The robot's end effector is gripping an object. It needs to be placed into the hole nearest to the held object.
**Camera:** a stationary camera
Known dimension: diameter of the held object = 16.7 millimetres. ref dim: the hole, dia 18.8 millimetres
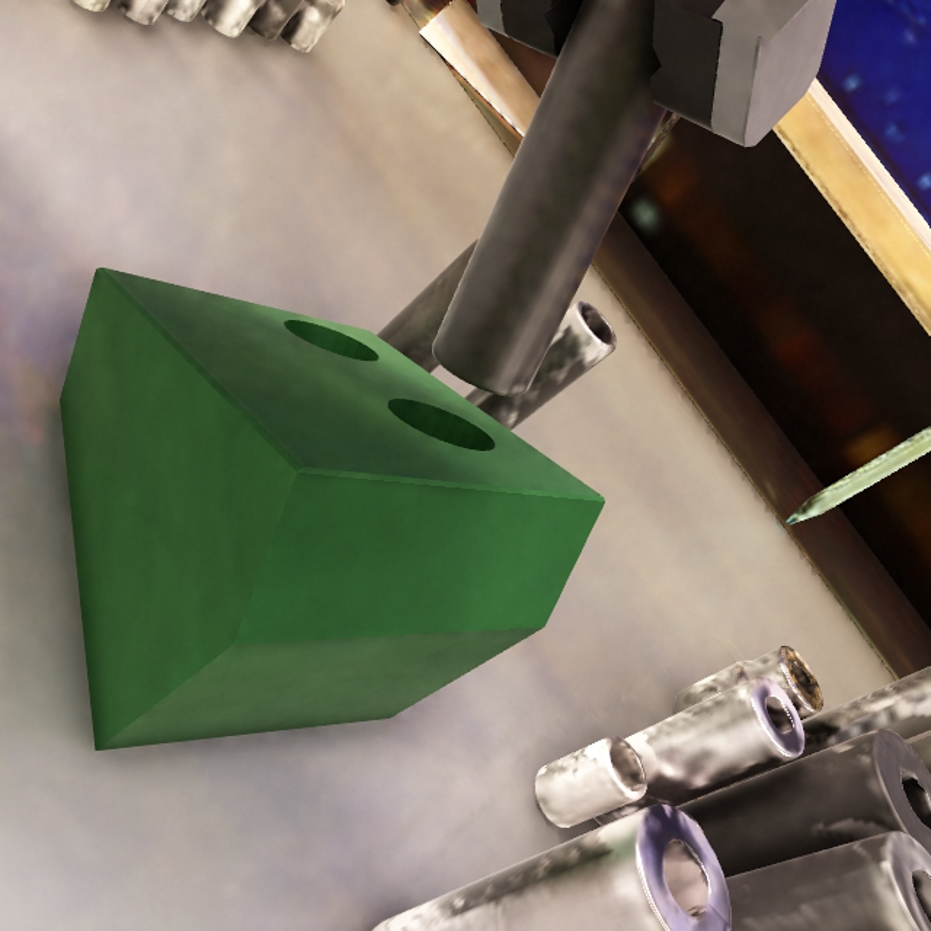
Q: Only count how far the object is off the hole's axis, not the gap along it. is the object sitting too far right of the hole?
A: yes

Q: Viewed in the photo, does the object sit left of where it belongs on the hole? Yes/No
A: No

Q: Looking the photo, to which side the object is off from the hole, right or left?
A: Right

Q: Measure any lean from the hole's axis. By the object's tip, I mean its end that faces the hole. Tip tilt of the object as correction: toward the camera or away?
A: As correction, the tip should be tilted 7.7° toward the camera.

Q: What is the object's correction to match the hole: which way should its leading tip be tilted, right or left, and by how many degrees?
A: Right, 2.2 degrees
